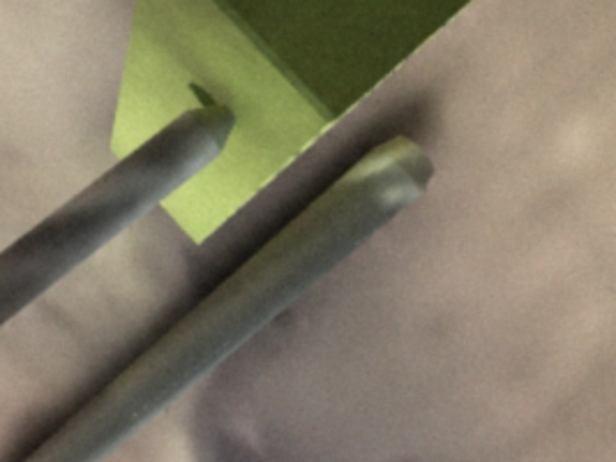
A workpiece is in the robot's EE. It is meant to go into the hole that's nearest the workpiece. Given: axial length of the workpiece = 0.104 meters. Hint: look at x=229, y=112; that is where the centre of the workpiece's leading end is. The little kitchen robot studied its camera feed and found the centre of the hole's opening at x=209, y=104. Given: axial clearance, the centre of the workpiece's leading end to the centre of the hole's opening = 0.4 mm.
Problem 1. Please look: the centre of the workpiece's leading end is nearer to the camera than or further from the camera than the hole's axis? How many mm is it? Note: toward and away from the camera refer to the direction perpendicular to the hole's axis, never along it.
Nearer, 5.8 mm
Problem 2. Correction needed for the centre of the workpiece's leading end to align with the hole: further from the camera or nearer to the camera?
Further
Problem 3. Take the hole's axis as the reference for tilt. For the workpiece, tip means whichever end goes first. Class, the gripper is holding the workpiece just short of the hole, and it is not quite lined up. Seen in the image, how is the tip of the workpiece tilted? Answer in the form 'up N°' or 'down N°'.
down 4°
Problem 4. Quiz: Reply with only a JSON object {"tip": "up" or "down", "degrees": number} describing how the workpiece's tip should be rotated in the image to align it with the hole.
{"tip": "up", "degrees": 4}
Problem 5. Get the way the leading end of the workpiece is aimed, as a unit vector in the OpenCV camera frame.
[0.79, -0.61, 0.06]
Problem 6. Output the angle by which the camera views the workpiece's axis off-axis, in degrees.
76 deg
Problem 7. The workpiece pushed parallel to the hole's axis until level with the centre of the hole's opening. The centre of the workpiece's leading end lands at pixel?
x=233, y=109
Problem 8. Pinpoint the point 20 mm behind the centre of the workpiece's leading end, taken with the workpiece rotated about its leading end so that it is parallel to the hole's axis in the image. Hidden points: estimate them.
x=61, y=260
